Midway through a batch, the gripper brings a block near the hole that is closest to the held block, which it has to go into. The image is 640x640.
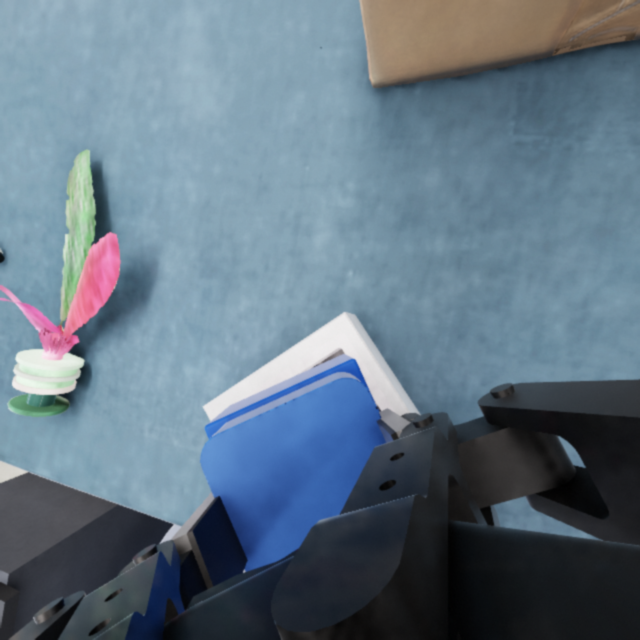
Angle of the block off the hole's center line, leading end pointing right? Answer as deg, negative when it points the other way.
-15
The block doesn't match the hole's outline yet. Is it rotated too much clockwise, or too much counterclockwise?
It's rotated too much clockwise.
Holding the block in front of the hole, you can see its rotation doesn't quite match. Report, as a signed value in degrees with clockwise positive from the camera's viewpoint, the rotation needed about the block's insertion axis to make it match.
-9 degrees
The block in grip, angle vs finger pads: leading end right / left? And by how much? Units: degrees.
0°
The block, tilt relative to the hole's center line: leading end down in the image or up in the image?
down
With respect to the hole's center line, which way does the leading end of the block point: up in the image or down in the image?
down
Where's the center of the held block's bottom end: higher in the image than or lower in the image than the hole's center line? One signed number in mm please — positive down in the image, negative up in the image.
-0.4
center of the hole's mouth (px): [322, 431]
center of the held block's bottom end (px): [313, 439]
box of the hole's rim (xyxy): [244, 346, 410, 514]
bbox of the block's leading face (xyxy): [227, 352, 398, 528]
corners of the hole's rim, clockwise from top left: [244, 408], [340, 346], [410, 457], [305, 514]
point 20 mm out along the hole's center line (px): [313, 443]
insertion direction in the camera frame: [0.23, 0.02, 0.97]
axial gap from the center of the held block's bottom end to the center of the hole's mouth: 14.5 mm
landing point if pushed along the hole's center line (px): [319, 430]
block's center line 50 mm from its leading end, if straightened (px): [277, 486]
